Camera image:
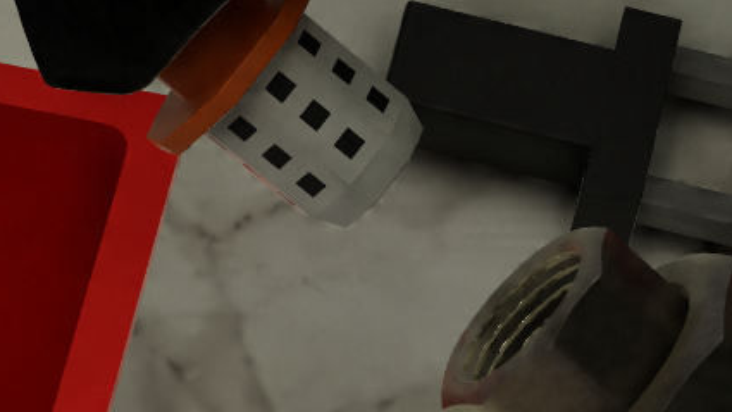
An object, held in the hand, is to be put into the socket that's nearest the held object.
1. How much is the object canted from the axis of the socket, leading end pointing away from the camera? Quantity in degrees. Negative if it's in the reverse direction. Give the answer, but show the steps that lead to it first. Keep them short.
If it were straight, the object would be seen about 75° from end-on
It's seen about 77° from end-on
Its tail end leans 77 - 75 = 2° away from the camera, so its leading end points toward the camera
So: -2

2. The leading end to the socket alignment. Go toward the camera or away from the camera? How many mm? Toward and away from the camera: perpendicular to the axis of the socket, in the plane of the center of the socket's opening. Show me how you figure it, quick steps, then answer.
Leading end at (379, 177), socket at (517, 312)
Gap along the axis ≈ 22.3 mm
Pushed straight in, it lands at (522, 302)
Its miss has a component of 3.2 px away from the camera
Scale that way ≈ 2.65 px/mm
Offset = 3.2 / 2.65 = 1.2 mm
So: 1.2 mm toward

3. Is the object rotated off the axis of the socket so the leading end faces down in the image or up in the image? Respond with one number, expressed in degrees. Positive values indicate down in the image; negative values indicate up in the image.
-2
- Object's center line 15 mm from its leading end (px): (278, 94)
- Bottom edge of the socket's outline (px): (461, 375)
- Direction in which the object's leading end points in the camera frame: [0.76, 0.61, 0.21]
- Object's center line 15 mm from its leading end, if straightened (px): (282, 91)
